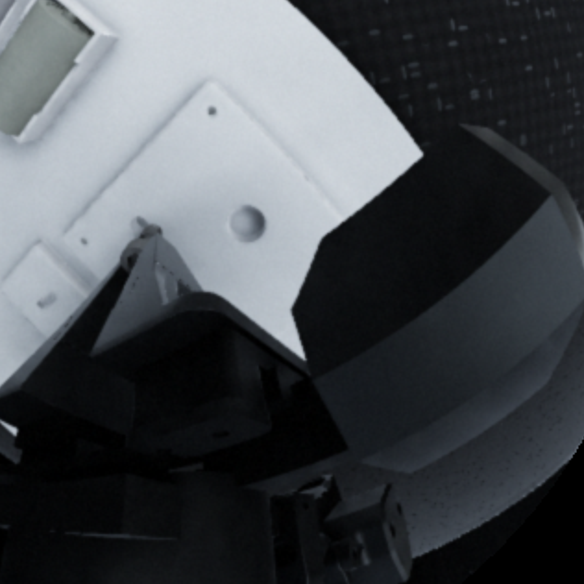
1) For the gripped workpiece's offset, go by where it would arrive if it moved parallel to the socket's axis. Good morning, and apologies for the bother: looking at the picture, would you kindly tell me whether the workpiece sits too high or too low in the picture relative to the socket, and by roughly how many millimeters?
Too high, by 2.3 mm
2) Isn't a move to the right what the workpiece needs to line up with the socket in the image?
No
